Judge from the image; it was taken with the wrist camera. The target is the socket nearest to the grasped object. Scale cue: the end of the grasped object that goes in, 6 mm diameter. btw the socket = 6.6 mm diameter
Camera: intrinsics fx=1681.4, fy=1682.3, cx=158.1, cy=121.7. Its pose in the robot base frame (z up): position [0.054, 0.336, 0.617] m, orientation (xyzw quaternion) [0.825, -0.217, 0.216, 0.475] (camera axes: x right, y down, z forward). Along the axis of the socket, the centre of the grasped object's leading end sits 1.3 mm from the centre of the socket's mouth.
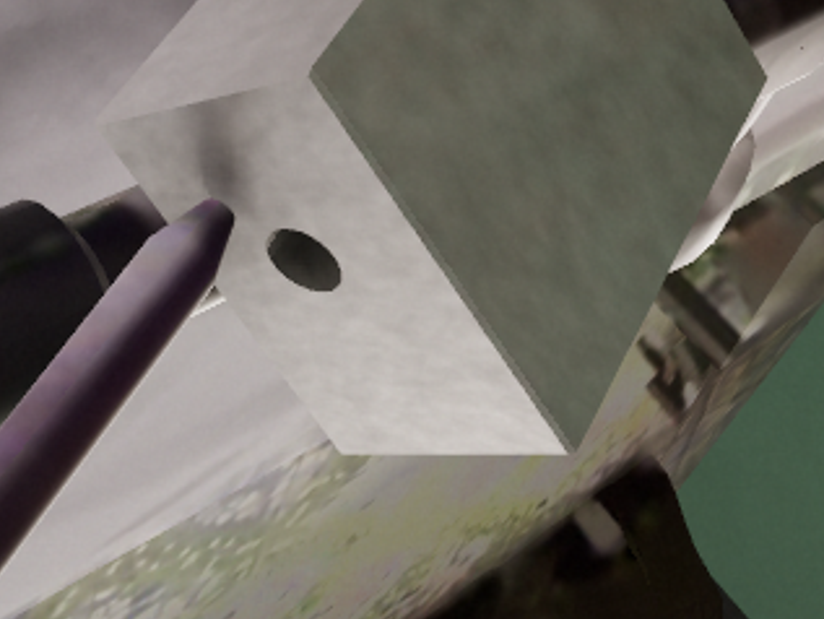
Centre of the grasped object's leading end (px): [218, 213]
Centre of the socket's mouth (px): [303, 260]
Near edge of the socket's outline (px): [319, 241]
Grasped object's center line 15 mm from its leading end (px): [113, 351]
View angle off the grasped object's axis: 55.8°
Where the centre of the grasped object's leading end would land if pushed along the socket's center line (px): [226, 202]
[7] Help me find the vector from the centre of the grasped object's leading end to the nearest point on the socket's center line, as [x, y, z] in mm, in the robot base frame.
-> [2.2, -2.5, 6.6]
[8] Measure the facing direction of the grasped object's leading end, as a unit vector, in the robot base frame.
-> [0.86, -0.30, -0.40]
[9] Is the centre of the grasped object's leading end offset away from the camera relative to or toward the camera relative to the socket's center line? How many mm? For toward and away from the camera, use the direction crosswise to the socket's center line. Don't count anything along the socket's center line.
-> 0.2 mm toward
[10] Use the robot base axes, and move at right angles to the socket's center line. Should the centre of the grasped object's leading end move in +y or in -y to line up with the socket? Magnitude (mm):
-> 2.5 mm -y
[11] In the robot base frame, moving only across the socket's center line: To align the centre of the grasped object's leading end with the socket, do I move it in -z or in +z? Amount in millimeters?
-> 6.6 mm +z
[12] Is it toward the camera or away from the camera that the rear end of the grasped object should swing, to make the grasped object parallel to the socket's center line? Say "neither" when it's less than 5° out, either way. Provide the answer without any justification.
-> neither
